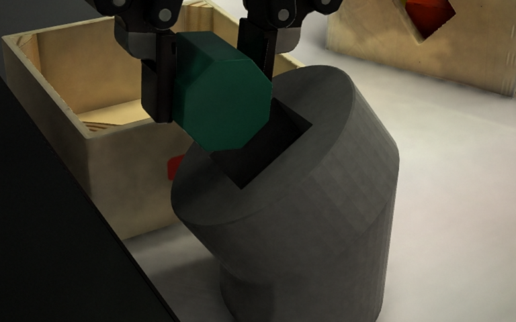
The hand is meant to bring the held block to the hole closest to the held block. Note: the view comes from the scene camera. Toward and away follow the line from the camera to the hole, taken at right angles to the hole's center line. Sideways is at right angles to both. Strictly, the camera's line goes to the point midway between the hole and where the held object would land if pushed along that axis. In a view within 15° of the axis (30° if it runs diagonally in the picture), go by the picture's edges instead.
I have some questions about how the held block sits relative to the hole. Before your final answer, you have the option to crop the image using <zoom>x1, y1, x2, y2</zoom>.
<zoom>180, 40, 390, 250</zoom>
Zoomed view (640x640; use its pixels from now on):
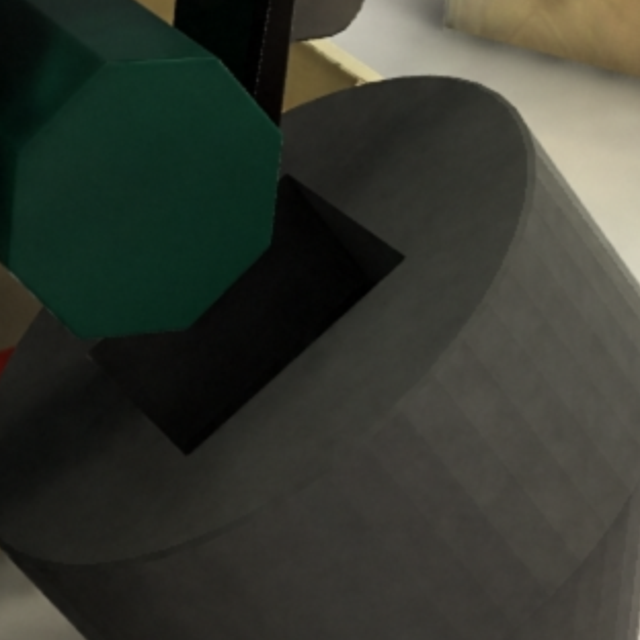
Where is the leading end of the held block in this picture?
(168, 235)
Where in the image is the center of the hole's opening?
(239, 307)
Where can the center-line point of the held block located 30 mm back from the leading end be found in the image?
(35, 92)
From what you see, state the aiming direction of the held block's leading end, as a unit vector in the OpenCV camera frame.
[0.56, 0.59, 0.59]
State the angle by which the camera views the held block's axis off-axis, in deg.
57°
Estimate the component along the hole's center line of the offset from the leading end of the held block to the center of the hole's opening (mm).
13 mm
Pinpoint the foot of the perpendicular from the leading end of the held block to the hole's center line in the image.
(184, 240)
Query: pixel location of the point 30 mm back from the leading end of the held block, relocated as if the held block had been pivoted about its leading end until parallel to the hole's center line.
(37, 76)
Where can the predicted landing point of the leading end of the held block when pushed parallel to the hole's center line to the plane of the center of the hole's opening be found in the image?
(222, 301)
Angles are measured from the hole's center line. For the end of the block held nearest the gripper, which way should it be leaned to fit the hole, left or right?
right
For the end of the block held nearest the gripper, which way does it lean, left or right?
left
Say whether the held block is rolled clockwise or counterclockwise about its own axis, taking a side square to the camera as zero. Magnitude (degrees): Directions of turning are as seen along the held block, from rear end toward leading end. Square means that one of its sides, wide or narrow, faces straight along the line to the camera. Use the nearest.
Counterclockwise, 4°
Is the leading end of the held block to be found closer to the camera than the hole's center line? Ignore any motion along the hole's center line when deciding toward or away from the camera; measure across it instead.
No
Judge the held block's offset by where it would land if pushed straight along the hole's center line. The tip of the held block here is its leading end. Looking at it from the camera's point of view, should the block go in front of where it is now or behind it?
front
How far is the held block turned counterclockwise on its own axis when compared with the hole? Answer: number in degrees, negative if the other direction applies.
1
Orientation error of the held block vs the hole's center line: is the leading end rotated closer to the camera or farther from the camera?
Farther
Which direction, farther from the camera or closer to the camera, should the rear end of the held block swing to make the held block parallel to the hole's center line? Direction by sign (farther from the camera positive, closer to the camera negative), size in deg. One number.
7
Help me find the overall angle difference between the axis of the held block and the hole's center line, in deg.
7°
